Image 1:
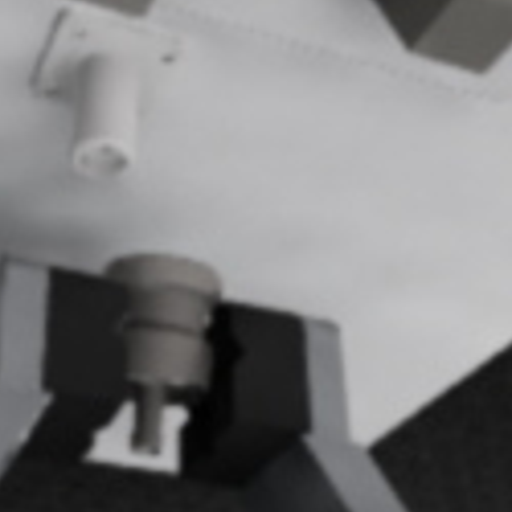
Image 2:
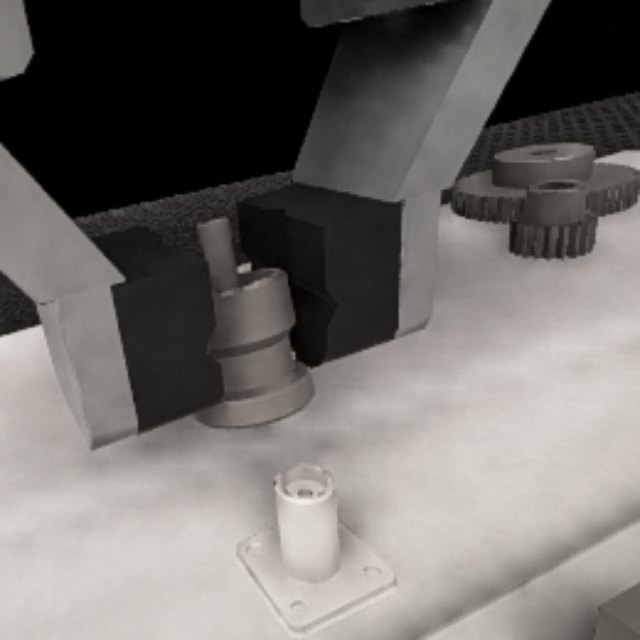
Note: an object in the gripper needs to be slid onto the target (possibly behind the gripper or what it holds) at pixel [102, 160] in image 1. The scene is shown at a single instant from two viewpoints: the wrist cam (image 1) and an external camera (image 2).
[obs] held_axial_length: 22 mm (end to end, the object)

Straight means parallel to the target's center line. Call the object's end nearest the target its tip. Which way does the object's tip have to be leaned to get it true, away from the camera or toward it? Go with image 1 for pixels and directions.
Away

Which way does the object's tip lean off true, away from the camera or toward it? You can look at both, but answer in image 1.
Toward

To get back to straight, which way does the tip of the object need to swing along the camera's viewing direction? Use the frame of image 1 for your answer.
Away from the camera

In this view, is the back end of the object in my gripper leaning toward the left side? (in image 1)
Yes

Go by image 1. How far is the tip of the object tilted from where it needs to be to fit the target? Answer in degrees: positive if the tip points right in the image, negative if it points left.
+4°

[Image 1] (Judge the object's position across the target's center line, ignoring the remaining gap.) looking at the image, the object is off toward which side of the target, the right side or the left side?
the right side

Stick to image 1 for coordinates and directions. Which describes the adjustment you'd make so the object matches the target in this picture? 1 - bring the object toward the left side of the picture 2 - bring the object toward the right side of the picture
1

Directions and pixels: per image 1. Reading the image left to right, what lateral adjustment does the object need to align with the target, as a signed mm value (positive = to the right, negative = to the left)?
-8.2 mm
